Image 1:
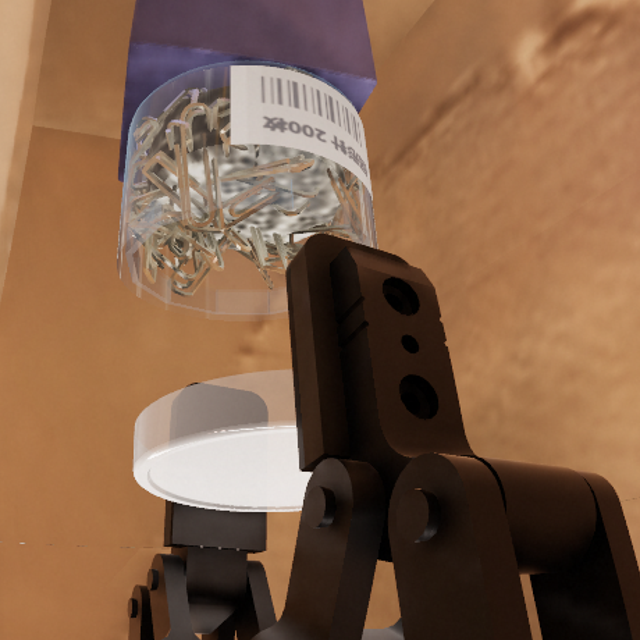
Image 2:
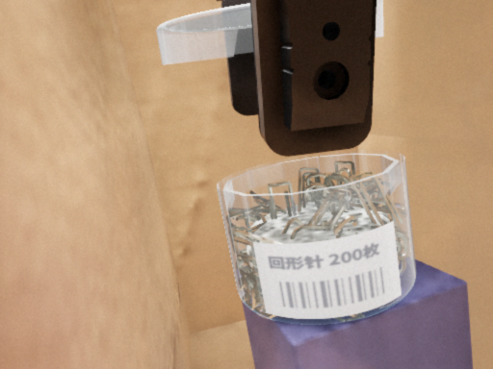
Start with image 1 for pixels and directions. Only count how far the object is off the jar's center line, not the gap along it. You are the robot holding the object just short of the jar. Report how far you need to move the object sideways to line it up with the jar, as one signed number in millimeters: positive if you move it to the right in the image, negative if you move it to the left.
-6.9 mm

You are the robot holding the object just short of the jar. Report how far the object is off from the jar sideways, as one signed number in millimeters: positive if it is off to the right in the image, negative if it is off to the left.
+6.9 mm

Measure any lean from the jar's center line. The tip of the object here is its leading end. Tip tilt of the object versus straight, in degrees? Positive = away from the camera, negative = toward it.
+7°

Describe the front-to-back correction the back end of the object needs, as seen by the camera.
Leaning away from the camera

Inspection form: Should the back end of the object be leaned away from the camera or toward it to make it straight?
The back end should be leaned 7° away from the camera.
